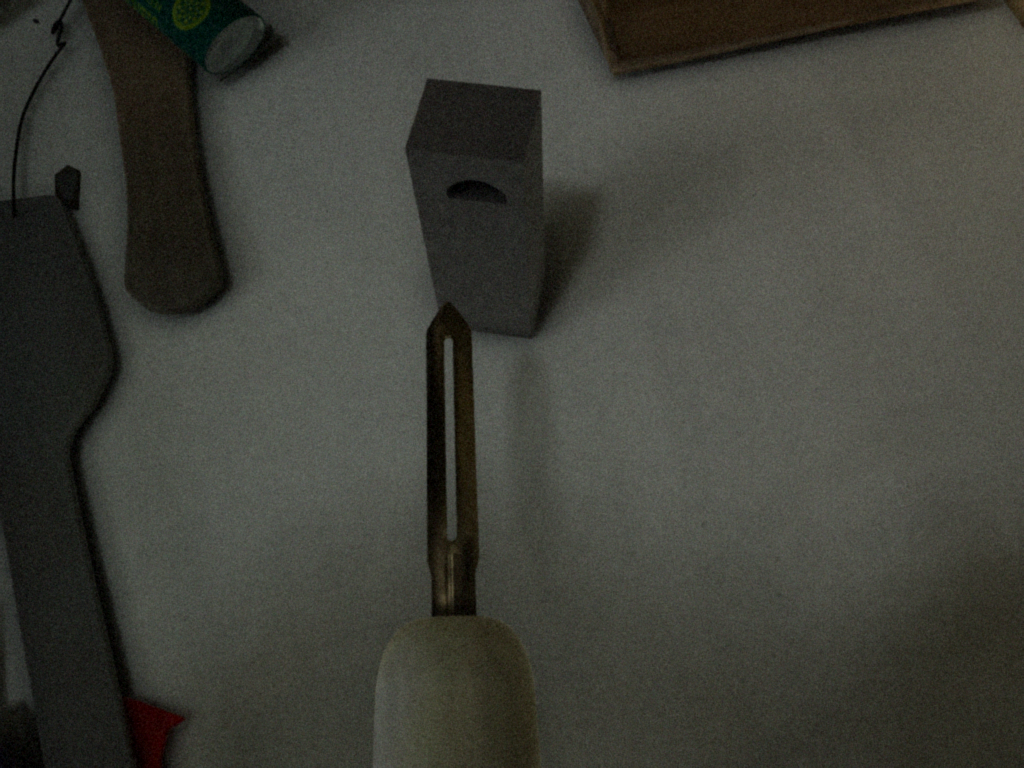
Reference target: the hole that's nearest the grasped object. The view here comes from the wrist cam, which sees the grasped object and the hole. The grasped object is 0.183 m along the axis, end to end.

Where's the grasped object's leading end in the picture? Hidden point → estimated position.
(447, 302)
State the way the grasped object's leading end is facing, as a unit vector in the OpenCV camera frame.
[-0.05, -0.89, 0.46]
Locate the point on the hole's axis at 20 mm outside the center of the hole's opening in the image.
(457, 259)
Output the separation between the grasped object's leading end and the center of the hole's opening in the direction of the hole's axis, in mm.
31.3 mm
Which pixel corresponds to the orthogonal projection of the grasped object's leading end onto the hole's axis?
(446, 301)
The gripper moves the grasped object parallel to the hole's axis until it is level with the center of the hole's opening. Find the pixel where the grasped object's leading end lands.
(476, 191)
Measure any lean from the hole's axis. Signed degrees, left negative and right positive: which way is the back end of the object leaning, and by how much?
+13°
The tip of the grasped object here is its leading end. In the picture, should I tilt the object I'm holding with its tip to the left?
No
